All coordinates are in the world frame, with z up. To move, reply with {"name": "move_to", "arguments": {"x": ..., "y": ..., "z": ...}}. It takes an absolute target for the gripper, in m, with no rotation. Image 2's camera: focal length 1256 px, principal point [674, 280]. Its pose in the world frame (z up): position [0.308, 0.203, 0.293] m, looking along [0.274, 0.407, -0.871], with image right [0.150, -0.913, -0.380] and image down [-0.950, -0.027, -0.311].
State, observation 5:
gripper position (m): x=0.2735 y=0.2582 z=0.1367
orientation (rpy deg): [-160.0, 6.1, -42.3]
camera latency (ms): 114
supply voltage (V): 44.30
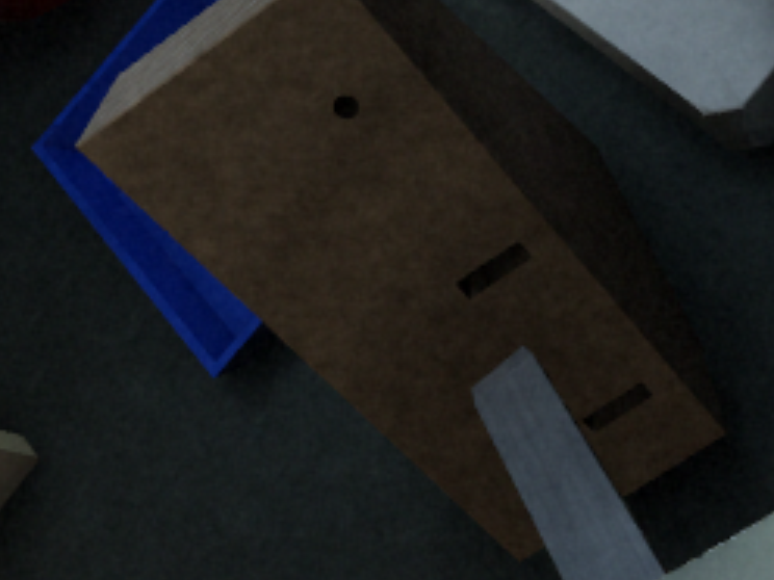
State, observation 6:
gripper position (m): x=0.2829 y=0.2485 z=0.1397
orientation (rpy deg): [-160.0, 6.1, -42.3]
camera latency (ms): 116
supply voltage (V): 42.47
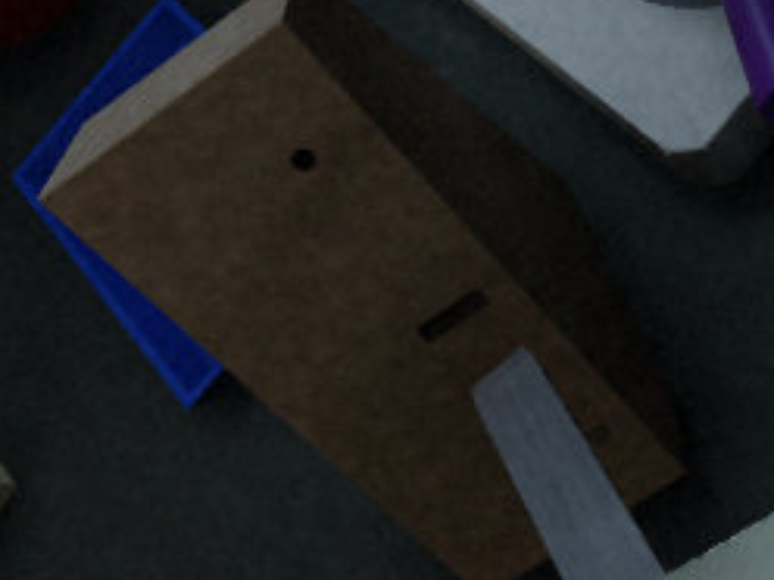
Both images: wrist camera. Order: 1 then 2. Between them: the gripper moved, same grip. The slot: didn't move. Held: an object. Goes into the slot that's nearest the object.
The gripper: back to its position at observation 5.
{"name": "move_to", "arguments": {"x": 0.2735, "y": 0.2582, "z": 0.1367}}

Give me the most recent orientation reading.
[-160.0, 6.1, -42.3]
